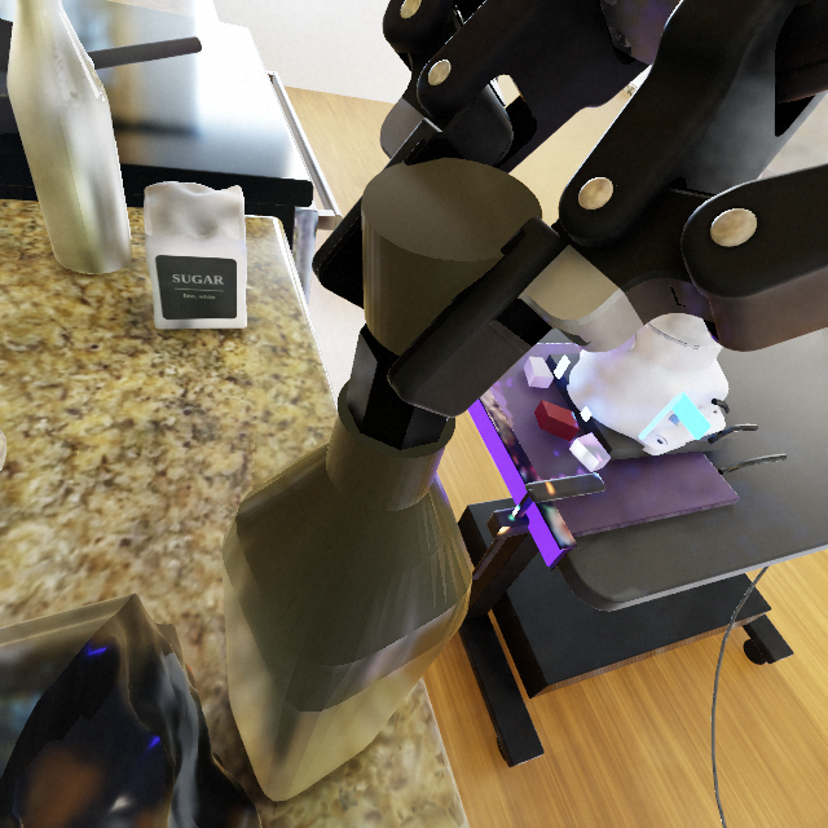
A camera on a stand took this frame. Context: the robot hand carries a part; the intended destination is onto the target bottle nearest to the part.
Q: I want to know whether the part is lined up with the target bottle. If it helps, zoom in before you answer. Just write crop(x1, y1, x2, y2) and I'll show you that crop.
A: crop(320, 140, 580, 400)
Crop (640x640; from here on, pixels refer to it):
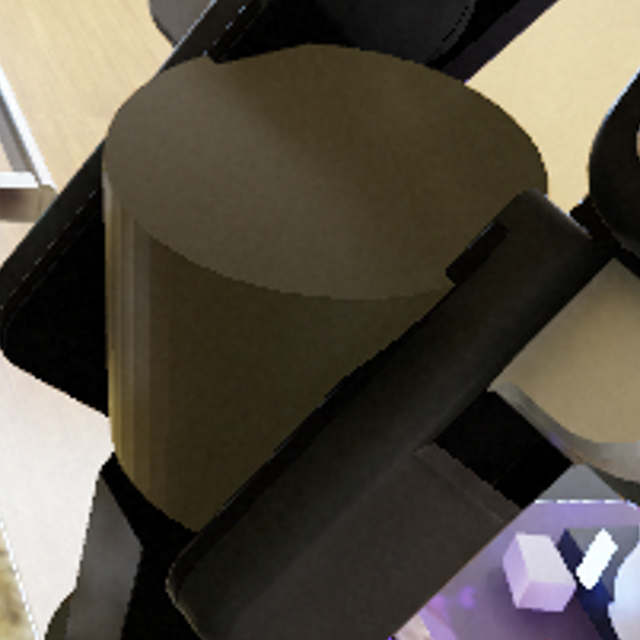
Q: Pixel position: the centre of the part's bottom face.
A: (292, 425)
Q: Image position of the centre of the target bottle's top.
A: (246, 494)
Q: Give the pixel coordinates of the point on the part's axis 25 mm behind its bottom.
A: (326, 164)
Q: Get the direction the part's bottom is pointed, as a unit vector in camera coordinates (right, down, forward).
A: [-0.06, 0.59, 0.80]
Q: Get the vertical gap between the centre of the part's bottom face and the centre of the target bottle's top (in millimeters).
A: 6.6 mm
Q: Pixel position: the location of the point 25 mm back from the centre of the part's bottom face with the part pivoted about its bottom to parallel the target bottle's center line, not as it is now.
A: (382, 151)
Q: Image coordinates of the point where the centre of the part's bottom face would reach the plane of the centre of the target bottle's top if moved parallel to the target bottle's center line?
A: (272, 483)
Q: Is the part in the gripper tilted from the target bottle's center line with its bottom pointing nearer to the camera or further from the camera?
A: Further
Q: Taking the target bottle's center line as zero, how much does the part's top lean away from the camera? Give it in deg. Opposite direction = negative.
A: -9
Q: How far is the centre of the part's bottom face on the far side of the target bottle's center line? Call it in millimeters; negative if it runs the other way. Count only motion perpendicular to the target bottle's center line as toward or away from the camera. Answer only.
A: 2.8
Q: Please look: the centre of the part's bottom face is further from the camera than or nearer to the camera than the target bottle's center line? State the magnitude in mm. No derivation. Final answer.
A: Further, 2.8 mm
